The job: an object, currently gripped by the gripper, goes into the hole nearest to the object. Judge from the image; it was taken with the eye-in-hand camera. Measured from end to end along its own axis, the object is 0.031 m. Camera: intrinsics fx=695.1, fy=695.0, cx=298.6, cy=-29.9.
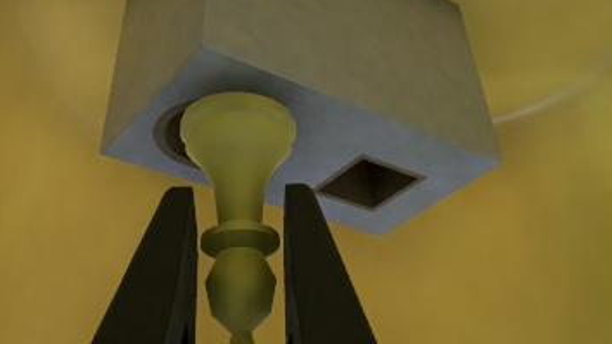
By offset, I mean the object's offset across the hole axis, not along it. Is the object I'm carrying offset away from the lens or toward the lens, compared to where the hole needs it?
It's offset toward the lens.
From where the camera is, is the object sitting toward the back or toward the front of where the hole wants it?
front
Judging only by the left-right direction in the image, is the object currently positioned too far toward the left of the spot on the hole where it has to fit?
No
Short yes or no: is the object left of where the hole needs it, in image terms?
No
